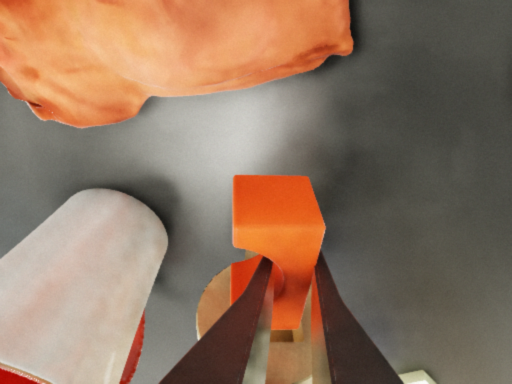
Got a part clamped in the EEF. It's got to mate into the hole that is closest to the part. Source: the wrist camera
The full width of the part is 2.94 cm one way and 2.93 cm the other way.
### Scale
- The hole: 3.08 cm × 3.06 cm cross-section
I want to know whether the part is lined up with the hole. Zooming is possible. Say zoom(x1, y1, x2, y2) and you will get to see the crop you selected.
zoom(160, 124, 420, 384)
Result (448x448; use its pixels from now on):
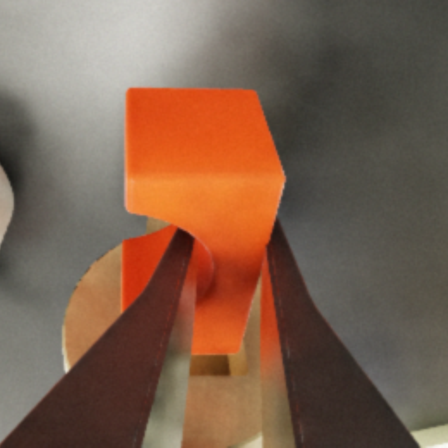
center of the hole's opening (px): (185, 322)
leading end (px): (176, 304)
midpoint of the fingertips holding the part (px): (234, 235)
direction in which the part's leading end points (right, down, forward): [-0.06, 0.80, 0.60]
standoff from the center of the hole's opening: 9.1 mm
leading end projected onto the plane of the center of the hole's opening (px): (174, 324)
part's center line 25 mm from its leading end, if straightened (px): (183, 242)
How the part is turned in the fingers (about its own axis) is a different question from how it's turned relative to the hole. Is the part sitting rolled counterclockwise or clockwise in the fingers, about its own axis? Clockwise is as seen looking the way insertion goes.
counterclockwise
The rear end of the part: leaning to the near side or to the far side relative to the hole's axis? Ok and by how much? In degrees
0 degrees
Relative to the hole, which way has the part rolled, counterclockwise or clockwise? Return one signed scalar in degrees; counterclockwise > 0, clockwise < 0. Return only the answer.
1
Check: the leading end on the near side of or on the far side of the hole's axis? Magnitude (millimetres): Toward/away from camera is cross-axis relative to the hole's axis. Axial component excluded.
near side, 1.1 mm
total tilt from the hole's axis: 1 degree
